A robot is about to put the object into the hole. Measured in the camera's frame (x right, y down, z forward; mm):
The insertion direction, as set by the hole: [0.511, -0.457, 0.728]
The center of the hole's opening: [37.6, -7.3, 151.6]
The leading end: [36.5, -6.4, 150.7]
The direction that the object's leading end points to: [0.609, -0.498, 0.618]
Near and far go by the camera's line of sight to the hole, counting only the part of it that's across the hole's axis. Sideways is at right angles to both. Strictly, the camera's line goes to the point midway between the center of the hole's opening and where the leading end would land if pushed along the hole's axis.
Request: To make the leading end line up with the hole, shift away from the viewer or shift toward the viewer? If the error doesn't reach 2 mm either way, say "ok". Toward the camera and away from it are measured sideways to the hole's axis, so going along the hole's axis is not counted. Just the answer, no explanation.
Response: ok

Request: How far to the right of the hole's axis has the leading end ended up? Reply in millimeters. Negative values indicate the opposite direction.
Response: 0

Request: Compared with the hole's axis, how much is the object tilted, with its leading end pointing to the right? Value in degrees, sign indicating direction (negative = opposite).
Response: +4

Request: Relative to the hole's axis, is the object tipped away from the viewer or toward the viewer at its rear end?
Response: away
